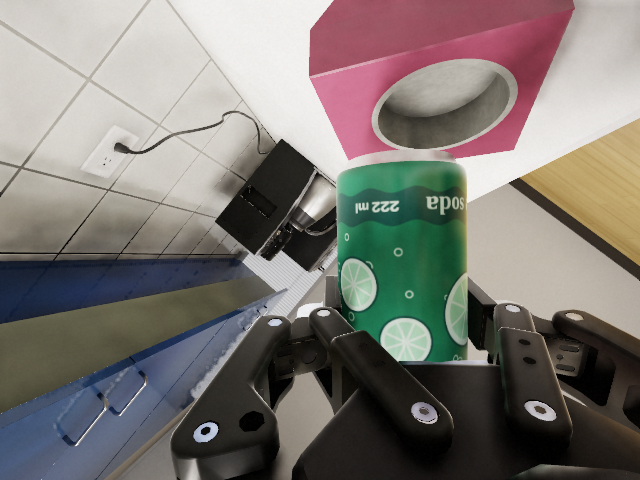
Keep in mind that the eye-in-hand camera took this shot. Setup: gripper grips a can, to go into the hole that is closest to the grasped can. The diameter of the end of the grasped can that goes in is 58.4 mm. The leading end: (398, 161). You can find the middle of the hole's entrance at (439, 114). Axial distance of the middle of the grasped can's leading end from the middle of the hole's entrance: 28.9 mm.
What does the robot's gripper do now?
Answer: Swing the can's back end 5° to the right and 18° toward the viewer, pivoting on its leading end. Shift the can 21 mm to the right and 11 mm away from the viewer. Then guide it straight in.
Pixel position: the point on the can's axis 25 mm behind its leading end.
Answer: (398, 214)
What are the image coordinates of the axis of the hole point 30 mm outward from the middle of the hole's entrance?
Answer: (445, 167)
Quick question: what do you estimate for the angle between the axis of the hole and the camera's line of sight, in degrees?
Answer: 54
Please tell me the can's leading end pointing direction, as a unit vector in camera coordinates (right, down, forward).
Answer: [-0.02, -1.00, -0.03]
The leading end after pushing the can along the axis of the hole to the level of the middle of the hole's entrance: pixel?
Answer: (394, 109)
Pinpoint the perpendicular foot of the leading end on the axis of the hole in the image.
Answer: (445, 165)
